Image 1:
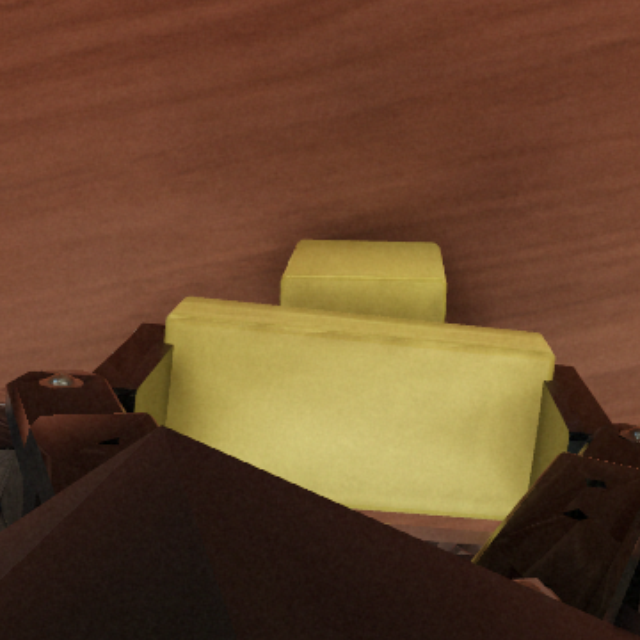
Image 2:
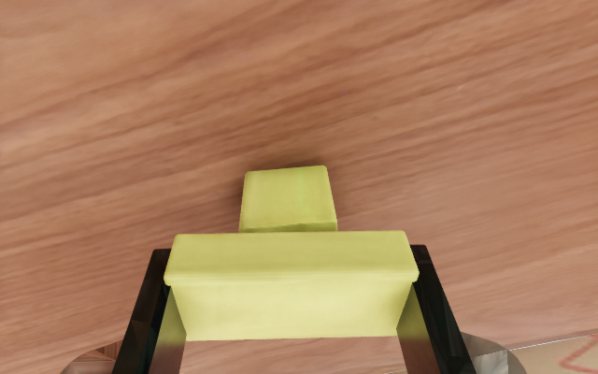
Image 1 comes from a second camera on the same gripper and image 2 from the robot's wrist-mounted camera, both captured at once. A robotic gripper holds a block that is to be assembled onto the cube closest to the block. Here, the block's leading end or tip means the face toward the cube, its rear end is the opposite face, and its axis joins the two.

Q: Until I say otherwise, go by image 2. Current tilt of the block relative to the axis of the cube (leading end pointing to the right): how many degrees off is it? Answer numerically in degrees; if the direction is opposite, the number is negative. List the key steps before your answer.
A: Leading end at (291, 265)
10 mm back along its center line: (291, 295)
If it were straight, that would be at (291, 293)
The difference has a component of 0.3 px to the left
At about 3.77 px/mm, that's 0.3 / 3.77 = 0.1 mm
Its rear end leans asin(0.1 / 10) = 1° that way, so its leading end points to the right
Answer: 1
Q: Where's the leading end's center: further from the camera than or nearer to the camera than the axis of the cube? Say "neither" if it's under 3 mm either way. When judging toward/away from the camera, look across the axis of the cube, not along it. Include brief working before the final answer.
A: Image 2: leading end at (291, 265), cube at (291, 260)
Image 1: leading end at (358, 395), cube at (360, 355)
Let g be the gap along the axis, d the offset away from image 2's camera, and s the offset to the right in image 2
s ≈ -0.1 mm
In image 2 it looks 1.4 mm out along the axis: 0.73 g + 0.68 d = 1.4
In image 1 it looks 6.8 mm out along the axis: 0.32 g - 0.95 d - 0.01 s = 6.8
Solving: g = 6.5 mm, d = -5.0 mm
Answer: nearer
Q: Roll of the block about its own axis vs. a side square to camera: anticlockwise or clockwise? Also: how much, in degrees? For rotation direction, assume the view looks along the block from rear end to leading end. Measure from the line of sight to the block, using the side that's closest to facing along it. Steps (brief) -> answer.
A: Across its leading end, its midline runs from (184, 267) to (395, 263)
Square to the camera, that would run from (184, 268) to (395, 262)
So it's rolled about 1° clockwise
Answer: clockwise, 1°
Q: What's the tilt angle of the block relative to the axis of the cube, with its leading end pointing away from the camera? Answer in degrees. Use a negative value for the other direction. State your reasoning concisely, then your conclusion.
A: Leading end at (291, 265)
10 mm back along its center line: (291, 295)
If it were straight, that would be at (291, 293)
The difference has a component of 1.5 px further from the camera
At about 2.43 px/mm, that's 1.5 / 2.43 = 0.6 mm
Its rear end leans asin(0.6 / 10) = 3° that way, so its leading end points nearer to the camera
Answer: -3
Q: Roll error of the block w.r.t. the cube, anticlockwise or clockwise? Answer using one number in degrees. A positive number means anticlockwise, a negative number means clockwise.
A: -5
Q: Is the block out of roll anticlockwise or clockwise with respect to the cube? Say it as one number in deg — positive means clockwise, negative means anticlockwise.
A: 5
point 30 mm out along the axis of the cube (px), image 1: (355, 421)
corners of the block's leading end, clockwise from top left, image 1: (183, 294), (543, 331), (520, 490), (169, 460)
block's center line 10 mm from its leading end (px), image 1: (356, 414)
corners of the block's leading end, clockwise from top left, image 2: (174, 231), (405, 228), (387, 293), (192, 297)
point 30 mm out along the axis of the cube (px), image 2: (294, 351)
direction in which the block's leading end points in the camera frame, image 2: [-0.03, -0.64, 0.77]
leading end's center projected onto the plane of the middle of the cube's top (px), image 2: (290, 248)
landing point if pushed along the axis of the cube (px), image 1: (359, 382)
